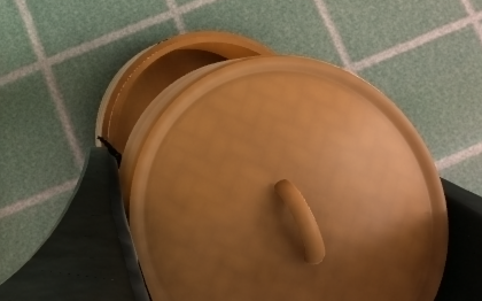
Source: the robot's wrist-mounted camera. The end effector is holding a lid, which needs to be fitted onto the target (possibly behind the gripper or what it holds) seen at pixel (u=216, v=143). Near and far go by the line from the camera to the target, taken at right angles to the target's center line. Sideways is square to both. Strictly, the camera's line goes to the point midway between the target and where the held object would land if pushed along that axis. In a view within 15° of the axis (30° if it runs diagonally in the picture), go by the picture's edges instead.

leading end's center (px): [253, 195]
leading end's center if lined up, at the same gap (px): [243, 153]
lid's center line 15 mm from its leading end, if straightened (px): [283, 212]
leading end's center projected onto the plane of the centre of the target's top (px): [223, 179]
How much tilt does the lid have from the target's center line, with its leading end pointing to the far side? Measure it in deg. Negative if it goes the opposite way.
1
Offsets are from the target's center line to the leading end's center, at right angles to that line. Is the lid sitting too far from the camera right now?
Yes
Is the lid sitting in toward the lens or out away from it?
out
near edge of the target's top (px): [116, 98]
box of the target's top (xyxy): [108, 36, 324, 257]
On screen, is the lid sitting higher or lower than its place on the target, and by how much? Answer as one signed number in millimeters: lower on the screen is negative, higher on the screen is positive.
-8 mm
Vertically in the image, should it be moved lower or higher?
Higher
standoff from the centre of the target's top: 19 mm
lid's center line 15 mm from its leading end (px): [282, 212]
